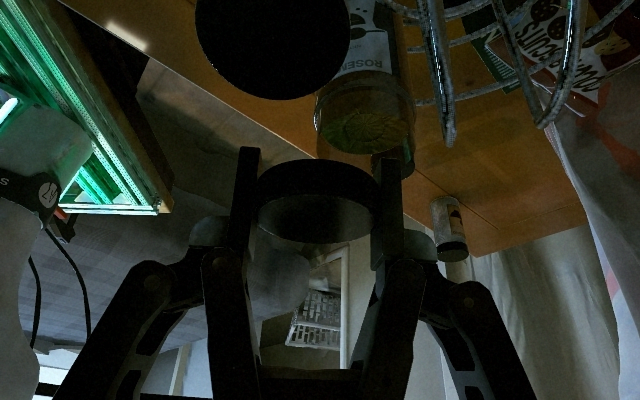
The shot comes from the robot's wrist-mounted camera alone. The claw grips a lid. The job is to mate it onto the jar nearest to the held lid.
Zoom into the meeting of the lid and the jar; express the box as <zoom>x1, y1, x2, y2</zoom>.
<zoom>150, 0, 490, 340</zoom>
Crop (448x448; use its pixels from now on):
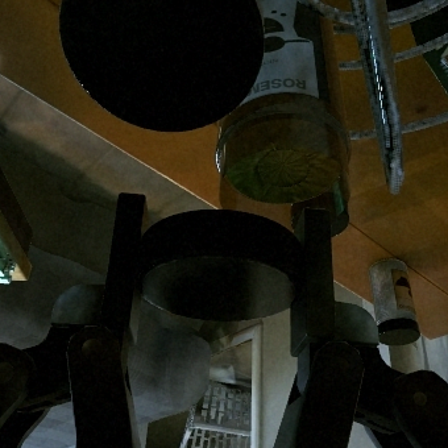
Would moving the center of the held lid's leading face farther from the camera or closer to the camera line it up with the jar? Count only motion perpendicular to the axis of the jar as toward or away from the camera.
Farther
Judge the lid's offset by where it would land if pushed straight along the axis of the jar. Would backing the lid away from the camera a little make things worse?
No
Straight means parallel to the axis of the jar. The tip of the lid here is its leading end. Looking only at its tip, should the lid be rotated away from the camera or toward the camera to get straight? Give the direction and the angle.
Away from the camera, 6°
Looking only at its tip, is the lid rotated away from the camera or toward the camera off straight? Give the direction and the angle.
Toward the camera, 6°
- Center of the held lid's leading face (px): (221, 252)
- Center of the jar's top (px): (282, 165)
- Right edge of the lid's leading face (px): (301, 253)
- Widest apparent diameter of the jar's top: 119 px
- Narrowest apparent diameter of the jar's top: 84 px
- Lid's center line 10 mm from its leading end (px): (219, 284)
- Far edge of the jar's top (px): (279, 204)
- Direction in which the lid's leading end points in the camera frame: [0.04, -0.89, 0.46]
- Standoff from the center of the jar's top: 35 mm
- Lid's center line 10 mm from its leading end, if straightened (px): (219, 282)
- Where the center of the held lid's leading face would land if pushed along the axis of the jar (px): (225, 163)
